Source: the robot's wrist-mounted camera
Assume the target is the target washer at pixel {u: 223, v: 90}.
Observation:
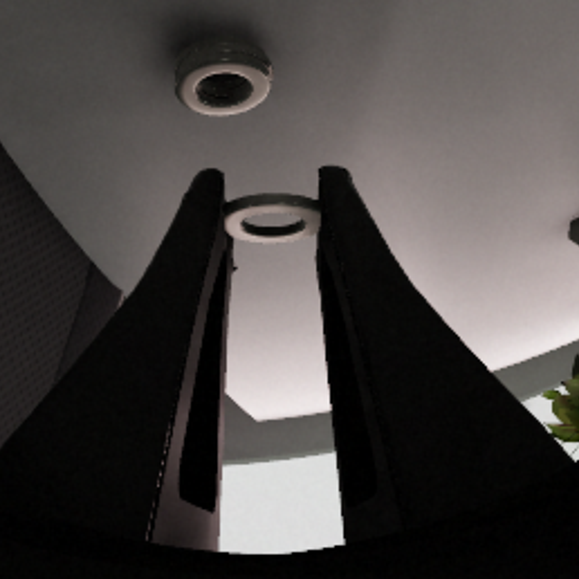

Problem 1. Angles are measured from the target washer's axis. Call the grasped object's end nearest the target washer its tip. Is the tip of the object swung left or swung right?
It's swung right.
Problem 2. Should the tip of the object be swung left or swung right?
It should be swung left.
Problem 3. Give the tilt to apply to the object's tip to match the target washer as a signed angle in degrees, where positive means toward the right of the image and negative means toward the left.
-6.3°
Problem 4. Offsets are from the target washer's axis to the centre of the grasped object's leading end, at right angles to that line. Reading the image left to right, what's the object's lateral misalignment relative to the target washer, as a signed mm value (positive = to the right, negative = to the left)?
+6 mm
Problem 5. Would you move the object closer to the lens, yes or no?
Yes
